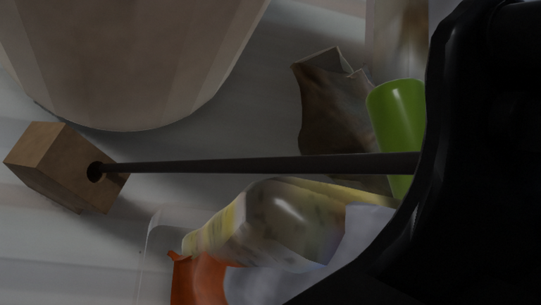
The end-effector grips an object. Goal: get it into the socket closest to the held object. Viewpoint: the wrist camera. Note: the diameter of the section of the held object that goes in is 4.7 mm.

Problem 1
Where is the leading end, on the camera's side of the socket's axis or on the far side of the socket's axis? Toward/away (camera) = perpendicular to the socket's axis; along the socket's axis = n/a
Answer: Far side
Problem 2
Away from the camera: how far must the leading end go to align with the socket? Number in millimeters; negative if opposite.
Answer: -2
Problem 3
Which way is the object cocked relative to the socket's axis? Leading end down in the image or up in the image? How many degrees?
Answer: 5.4° down
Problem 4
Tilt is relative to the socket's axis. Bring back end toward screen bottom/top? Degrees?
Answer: Toward screen bottom, 5.4°
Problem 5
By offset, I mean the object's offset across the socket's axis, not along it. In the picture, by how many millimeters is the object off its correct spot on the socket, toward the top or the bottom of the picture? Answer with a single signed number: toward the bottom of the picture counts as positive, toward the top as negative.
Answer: -2 mm
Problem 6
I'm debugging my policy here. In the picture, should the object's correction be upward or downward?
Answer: Downward
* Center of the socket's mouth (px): (96, 172)
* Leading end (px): (102, 168)
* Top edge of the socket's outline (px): (98, 161)
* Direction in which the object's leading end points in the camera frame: [-0.80, 0.03, 0.60]
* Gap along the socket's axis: 1 mm
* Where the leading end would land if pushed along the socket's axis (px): (101, 168)
